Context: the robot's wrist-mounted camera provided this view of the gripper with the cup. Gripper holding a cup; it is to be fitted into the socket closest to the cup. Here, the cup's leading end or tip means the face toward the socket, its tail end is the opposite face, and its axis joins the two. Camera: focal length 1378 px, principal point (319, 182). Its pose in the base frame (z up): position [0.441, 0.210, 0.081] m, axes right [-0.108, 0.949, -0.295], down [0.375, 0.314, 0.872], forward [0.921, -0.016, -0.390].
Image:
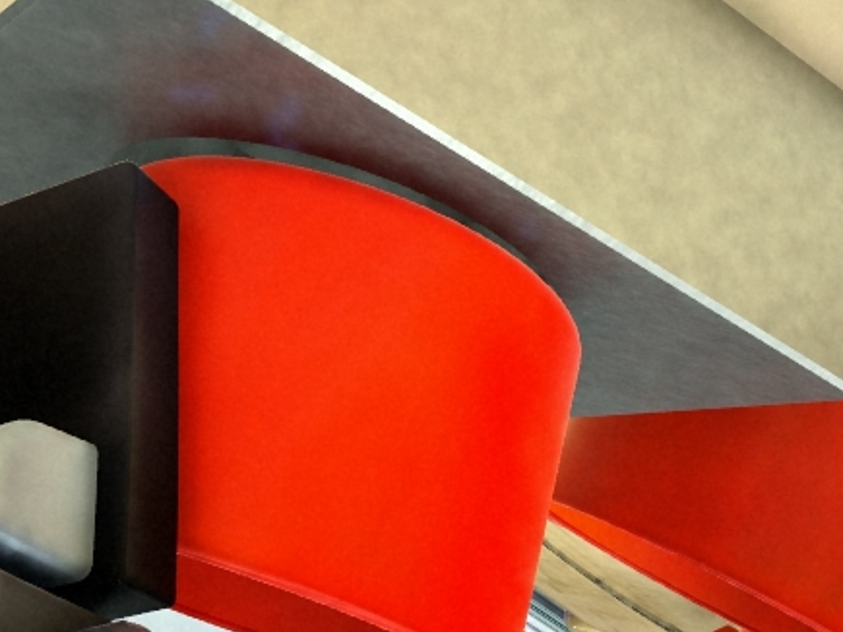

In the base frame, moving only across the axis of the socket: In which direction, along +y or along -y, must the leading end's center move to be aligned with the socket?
-y
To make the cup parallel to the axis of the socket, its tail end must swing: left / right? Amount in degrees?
1° right
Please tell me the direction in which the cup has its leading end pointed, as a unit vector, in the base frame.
[0.00, 0.01, -1.00]
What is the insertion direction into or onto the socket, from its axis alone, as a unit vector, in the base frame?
[0.00, 0.00, -1.00]
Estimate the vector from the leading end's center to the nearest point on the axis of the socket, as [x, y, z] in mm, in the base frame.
[9.3, -2.0, 0.0]
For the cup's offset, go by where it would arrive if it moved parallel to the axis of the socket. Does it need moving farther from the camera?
Yes.
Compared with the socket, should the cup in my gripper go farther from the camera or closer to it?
It should go farther from the camera.
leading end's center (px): (342, 268)
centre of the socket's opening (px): (324, 260)
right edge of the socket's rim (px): (554, 335)
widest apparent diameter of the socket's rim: 487 px
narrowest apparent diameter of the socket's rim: 167 px
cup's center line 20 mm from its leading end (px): (281, 452)
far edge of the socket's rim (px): (303, 328)
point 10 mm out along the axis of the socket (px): (296, 344)
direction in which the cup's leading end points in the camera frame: [0.30, -0.87, 0.39]
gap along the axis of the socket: 3.5 mm
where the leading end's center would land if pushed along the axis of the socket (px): (352, 237)
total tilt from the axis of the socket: 1°
